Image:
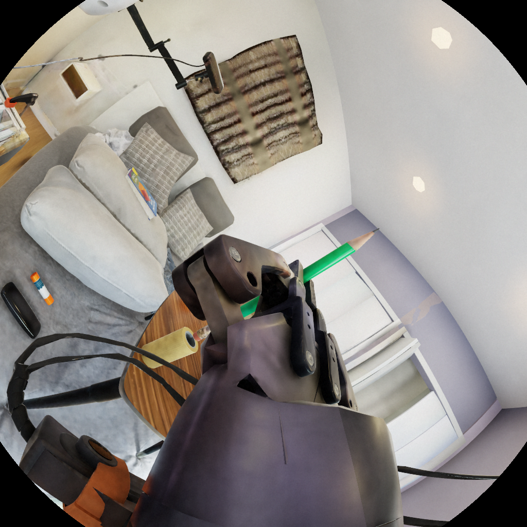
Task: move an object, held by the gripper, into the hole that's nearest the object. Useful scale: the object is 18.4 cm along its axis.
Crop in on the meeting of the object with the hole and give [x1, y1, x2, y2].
[140, 280, 240, 380]
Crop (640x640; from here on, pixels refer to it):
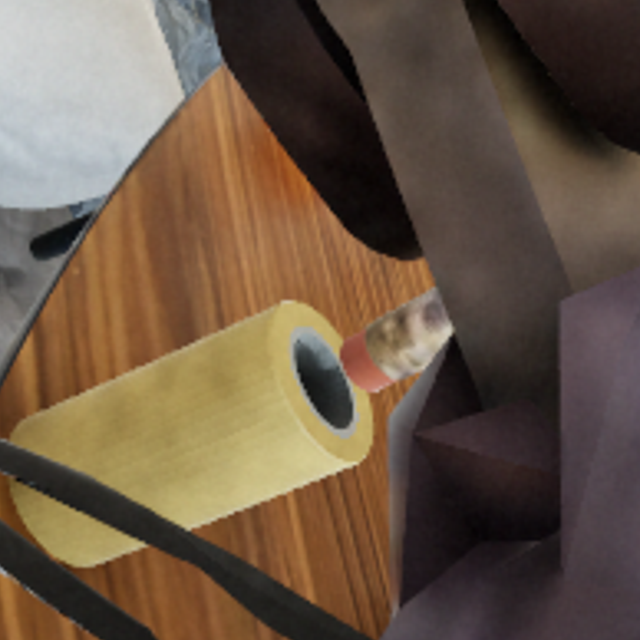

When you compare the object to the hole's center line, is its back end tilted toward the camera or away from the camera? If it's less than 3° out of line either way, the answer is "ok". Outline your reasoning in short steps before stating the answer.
If it were straight, the object would be seen about 65° from end-on
It's seen about 52° from end-on
Its back end leans 65 - 52 = 13° toward the camera, so its leading end points away from the camera
Answer: toward

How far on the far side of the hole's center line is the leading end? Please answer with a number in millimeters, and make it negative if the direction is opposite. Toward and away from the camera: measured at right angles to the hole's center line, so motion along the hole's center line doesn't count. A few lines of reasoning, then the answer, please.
Leading end at [357, 367], hole at [324, 381]
Gap along the axis ≈ 6.1 mm
Pushed straight in, it lands at [324, 381]
Its miss has a component of 0.3 px away from the camera
Scale that way ≈ 2.96 px/mm
Offset = 0.3 / 2.96 = 0.1 mm
Answer: 0.1

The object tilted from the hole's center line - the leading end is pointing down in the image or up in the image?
down

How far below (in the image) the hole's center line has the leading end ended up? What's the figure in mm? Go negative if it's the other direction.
0.1

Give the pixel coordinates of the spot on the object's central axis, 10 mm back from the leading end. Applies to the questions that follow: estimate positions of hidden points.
[404, 341]

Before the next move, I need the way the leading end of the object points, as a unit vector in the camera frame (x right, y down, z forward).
[-0.82, 0.53, 0.23]

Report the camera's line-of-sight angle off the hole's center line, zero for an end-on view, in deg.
63°

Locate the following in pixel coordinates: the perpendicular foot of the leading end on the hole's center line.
[357, 366]

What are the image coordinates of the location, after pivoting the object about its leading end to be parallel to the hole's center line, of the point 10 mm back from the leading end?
[413, 342]
